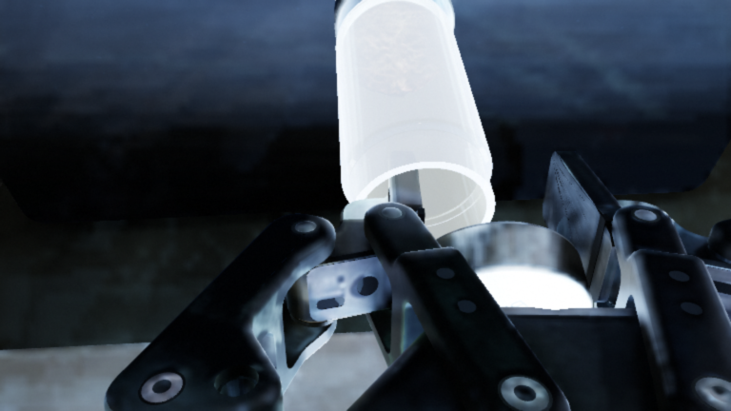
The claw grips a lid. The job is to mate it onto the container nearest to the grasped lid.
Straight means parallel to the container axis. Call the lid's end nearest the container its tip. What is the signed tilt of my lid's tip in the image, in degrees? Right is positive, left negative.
4°
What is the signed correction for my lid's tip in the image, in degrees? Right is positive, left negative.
-4°
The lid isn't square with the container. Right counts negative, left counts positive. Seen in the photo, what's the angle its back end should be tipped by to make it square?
-4°
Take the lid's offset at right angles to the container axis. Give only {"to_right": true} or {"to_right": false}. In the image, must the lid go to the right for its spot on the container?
{"to_right": false}
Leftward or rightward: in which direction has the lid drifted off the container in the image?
Rightward
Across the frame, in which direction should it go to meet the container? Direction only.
left
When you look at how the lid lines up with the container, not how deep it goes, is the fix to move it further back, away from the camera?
No
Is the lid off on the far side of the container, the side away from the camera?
Yes
